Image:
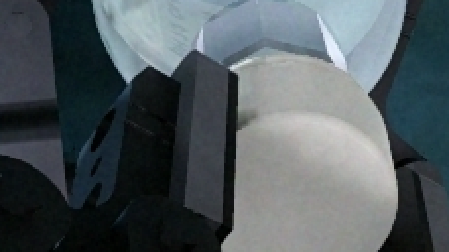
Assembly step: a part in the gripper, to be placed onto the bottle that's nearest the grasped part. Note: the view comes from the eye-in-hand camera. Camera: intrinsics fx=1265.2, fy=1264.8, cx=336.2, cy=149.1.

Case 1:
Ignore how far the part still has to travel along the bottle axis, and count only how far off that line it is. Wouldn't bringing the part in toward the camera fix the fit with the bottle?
Yes
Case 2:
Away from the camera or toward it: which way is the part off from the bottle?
away
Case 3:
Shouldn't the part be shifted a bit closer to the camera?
Yes
